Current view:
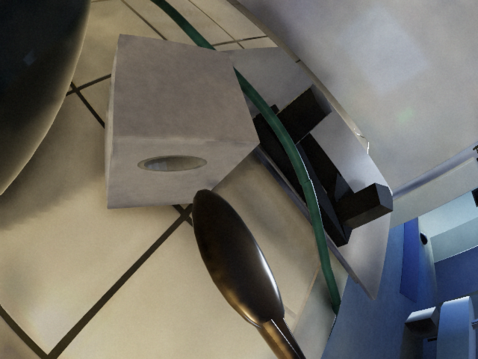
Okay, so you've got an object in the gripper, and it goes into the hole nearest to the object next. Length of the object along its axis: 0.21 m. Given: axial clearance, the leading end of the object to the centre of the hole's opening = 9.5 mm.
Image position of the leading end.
[203, 189]

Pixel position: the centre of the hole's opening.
[173, 163]

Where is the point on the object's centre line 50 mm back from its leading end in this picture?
[258, 307]

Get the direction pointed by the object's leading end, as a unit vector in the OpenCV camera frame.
[-0.41, -0.73, 0.55]

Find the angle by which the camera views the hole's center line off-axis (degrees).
63.4°

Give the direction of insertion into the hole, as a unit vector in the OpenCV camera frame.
[-0.26, -0.91, 0.34]

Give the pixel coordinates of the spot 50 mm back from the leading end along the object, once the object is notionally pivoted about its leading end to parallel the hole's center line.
[234, 314]

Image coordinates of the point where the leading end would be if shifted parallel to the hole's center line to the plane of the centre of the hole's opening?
[198, 168]

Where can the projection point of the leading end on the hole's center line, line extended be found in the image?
[177, 186]

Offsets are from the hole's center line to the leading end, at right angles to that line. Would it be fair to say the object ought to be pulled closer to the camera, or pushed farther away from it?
pulled

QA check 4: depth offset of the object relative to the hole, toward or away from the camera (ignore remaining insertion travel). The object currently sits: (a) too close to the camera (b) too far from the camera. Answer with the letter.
b

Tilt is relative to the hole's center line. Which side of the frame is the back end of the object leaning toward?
Right

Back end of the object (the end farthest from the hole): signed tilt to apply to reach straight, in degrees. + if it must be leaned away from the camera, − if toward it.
16.3°

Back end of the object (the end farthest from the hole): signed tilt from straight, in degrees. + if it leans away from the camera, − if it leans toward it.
-16.3°

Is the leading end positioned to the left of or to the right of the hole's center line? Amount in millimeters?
right, 9.4 mm
